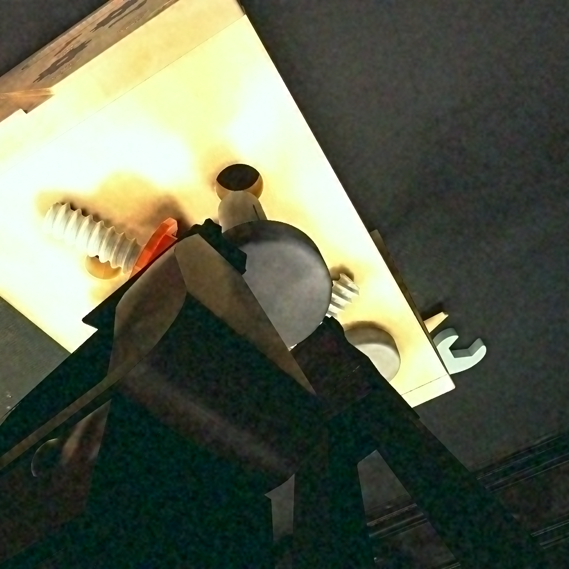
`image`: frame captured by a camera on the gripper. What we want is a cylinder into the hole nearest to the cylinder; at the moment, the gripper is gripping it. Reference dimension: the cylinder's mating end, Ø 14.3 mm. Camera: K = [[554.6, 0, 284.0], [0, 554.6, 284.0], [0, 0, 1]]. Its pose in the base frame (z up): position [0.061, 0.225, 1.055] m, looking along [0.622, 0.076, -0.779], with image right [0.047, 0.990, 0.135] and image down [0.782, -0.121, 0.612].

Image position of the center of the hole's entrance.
[239, 186]

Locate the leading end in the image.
[239, 211]

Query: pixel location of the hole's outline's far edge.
[242, 207]

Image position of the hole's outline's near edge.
[236, 164]

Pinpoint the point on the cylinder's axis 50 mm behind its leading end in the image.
[263, 290]

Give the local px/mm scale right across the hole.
3.0

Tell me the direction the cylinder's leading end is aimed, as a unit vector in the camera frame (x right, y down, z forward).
[-0.18, -0.49, 0.85]

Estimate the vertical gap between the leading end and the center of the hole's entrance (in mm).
13.2 mm

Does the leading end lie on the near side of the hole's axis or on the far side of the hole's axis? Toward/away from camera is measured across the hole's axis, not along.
Far side

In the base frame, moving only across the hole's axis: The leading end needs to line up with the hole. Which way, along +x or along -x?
-x

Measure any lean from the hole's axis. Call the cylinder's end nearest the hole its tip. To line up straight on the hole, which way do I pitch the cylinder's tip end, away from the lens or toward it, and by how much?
Toward the lens, 7.7°

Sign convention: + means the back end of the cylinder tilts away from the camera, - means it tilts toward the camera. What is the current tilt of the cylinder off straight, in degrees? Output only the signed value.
-7.7

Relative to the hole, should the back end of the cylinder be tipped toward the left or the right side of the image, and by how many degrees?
Toward the left side, 3.5 degrees

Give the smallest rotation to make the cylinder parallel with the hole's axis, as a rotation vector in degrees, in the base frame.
[3, 8, 0]

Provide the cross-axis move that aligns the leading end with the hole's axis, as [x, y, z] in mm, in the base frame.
[-1.8, 1.0, 0.0]

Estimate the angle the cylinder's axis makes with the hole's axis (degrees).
8.4 degrees
